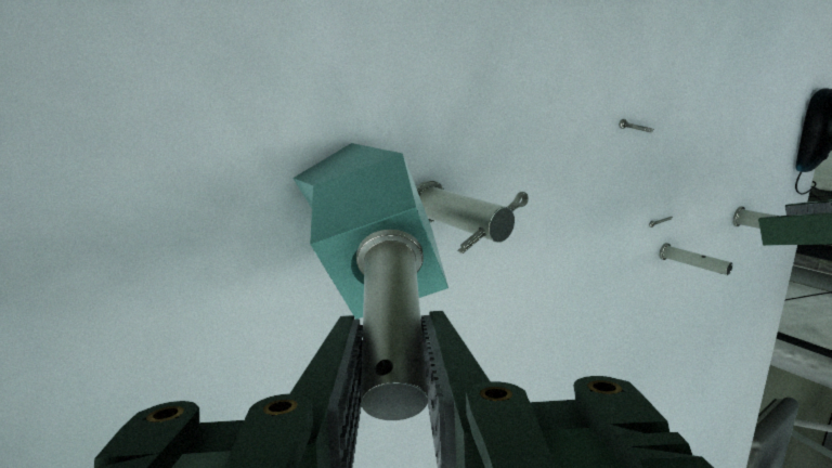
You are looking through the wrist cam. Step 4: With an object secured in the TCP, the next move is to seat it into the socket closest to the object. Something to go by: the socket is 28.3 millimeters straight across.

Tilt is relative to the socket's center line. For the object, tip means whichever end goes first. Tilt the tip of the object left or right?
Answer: Left
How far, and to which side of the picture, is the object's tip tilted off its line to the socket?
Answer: 4° to the right
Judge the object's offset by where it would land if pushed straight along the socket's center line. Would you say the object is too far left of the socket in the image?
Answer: No
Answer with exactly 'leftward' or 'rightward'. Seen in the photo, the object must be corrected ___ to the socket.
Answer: leftward
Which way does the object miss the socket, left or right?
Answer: right
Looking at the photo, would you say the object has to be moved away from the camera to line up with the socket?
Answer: Yes
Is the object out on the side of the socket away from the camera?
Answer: No
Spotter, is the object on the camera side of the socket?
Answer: Yes
